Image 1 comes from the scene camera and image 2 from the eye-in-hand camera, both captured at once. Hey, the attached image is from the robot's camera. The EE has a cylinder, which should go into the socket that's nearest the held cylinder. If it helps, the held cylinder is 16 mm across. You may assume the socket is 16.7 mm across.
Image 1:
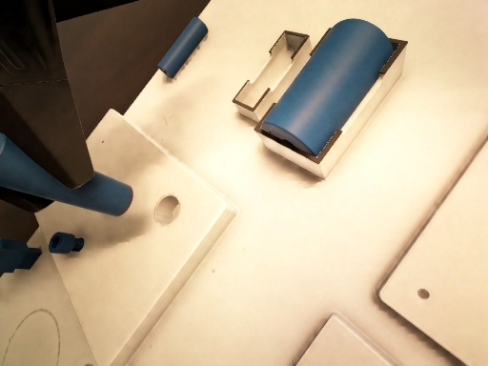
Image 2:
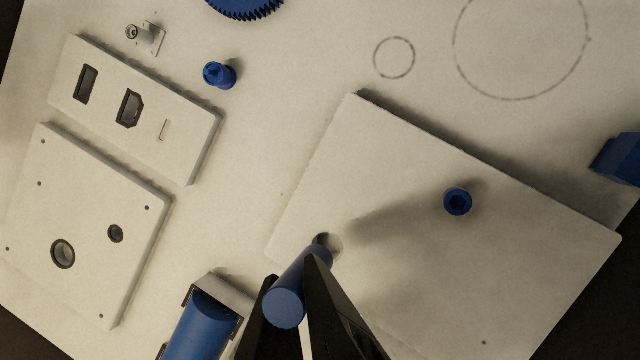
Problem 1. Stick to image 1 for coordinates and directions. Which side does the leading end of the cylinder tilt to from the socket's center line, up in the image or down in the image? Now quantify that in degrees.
down, 0.7°
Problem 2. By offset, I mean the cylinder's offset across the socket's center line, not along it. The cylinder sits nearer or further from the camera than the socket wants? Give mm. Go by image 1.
Further, 1.5 mm.
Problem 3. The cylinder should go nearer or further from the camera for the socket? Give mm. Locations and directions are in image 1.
Nearer, 1.5 mm.
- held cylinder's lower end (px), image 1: [121, 200]
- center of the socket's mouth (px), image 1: [167, 209]
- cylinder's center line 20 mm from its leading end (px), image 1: [79, 186]
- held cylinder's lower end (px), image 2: [317, 259]
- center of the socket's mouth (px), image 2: [325, 246]
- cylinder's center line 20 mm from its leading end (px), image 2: [305, 275]
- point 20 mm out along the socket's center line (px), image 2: [317, 258]
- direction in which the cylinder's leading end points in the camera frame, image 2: [0.24, -0.13, 0.96]
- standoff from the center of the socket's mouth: 28.6 mm
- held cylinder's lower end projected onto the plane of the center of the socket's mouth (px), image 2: [329, 242]
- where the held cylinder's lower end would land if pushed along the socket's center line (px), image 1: [163, 214]
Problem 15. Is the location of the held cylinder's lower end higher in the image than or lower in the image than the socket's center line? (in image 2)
higher
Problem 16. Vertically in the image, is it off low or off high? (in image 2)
High
